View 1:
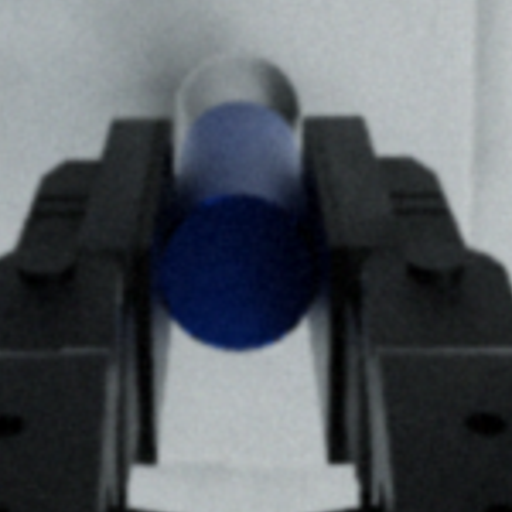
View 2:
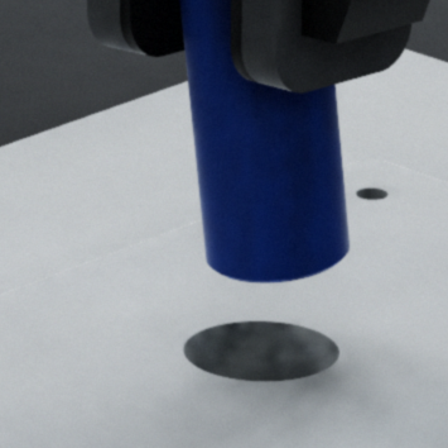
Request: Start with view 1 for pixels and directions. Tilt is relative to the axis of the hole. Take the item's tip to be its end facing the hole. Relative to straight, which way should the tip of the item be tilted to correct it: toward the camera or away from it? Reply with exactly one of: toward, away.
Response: toward

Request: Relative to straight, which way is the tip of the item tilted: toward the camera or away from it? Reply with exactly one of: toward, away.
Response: away

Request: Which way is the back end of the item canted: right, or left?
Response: It's canted right.

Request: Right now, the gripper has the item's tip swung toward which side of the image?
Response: Left

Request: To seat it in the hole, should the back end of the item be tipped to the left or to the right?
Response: left

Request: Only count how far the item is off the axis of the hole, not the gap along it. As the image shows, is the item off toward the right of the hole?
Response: Yes

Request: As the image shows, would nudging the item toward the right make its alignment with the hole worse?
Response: Yes

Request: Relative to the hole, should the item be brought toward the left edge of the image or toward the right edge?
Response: It should be brought toward the left edge.

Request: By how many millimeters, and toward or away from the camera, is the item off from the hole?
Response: 3 mm away from the camera.
